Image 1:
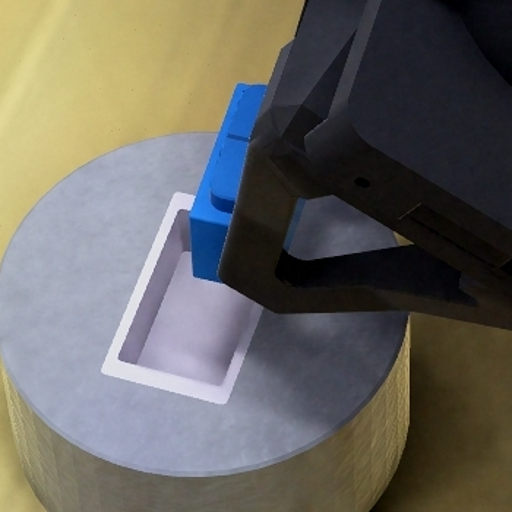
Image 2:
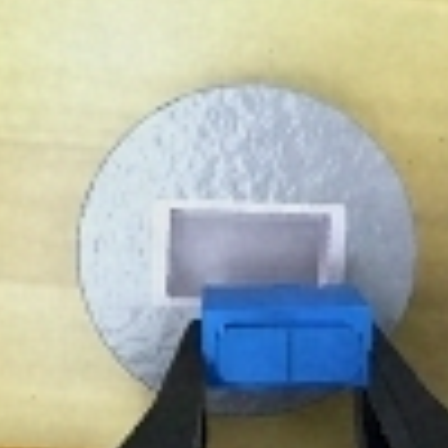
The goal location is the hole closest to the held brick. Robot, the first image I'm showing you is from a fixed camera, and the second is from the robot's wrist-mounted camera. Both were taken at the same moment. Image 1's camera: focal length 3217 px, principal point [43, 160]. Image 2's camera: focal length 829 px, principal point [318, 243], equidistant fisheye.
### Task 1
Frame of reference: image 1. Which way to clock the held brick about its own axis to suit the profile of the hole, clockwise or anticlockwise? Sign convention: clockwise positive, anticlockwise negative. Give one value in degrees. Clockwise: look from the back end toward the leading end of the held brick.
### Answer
2

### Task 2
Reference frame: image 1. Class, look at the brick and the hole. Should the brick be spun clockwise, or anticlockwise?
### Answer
clockwise

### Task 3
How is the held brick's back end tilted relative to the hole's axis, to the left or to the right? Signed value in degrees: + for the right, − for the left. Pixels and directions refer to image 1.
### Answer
1

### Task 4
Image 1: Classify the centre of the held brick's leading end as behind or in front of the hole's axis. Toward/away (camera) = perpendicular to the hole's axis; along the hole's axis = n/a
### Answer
Behind

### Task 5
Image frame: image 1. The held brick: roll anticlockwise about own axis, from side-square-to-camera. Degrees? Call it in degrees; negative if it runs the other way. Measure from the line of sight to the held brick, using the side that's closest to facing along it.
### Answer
-18
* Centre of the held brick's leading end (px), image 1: [256, 218]
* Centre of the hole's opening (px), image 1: [199, 295]
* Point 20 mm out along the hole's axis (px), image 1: [194, 234]
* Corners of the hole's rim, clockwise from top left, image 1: [179, 207], [281, 232], [221, 387], [116, 360]
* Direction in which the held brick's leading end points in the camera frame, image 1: [0.07, 0.59, 0.80]
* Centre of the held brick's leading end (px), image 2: [280, 322]
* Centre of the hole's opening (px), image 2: [248, 256]
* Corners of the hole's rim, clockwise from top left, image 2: [169, 208], [330, 214], [325, 302], [167, 298]
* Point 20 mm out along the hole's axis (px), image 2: [252, 272]
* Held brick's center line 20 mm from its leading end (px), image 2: [288, 350]
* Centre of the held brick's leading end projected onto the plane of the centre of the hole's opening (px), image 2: [272, 300]
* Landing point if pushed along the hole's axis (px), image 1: [260, 283]
